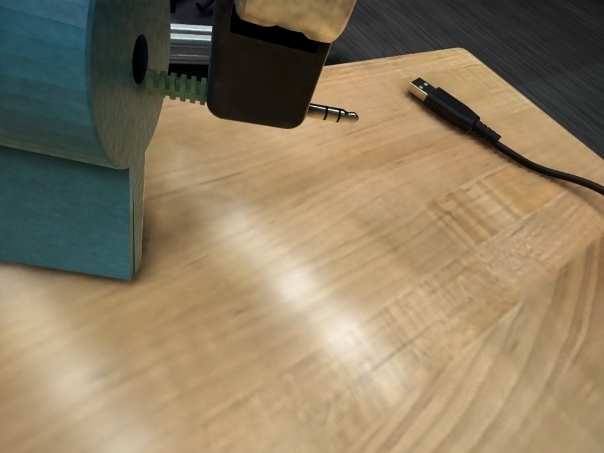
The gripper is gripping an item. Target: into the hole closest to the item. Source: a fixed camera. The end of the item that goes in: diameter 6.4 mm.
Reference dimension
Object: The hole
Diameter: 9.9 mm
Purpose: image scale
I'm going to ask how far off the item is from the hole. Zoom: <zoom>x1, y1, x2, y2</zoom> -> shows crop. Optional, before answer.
<zoom>80, 0, 240, 160</zoom>
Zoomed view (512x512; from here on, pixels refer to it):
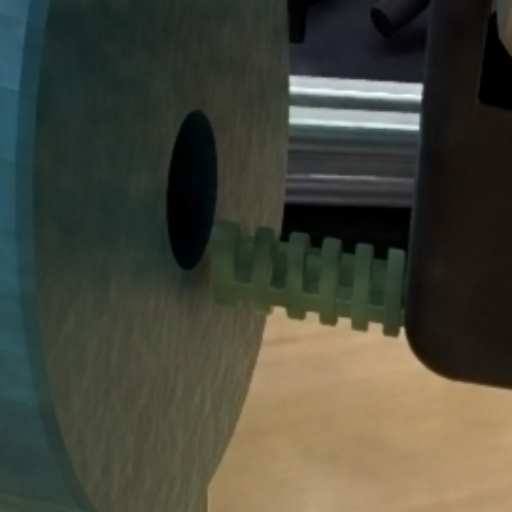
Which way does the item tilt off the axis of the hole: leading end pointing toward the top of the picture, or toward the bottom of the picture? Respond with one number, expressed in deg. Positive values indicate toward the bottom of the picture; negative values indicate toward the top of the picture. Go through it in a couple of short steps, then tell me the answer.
Leading end at (216, 262)
10 mm back along its center line: (366, 288)
If it were straight, that would be at (363, 298)
The difference has a component of 9.8 px toward the top of the picture
At about 14.7 px/mm, that's 9.8 / 14.7 = 0.7 mm
Its tail end leans asin(0.7 / 10) = 4° that way, so its leading end points toward the bottom of the picture
So: 4
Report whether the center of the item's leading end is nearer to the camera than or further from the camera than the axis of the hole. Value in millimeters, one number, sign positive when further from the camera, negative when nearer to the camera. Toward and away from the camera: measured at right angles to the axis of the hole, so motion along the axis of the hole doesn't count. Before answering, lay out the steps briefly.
Leading end at (216, 262), hole at (193, 192)
Gap along the axis ≈ 1.2 mm
Pushed straight in, it lands at (199, 258)
Its miss has a component of 11.7 px further from the camera
Scale that way ≈ 4.93 px/mm
Offset = 11.7 / 4.93 = 2.4 mm
So: 2.4
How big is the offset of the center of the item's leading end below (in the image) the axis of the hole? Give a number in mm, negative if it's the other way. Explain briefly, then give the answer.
Leading end at (216, 262), hole at (193, 192)
Gap along the axis ≈ 1.2 mm
Pushed straight in, it lands at (199, 258)
Its miss has a component of 63.4 px toward the bottom of the picture
Scale that way ≈ 15.66 px/mm
Offset = 63.4 / 15.66 = 4.0 mm
So: 4.0
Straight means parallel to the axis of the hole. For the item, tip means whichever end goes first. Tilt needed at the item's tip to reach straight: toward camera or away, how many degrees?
Away, 8°
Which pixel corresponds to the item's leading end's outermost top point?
(217, 218)
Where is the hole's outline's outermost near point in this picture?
(167, 183)
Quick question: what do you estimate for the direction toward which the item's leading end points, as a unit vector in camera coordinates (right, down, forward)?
[-0.96, -0.08, -0.28]
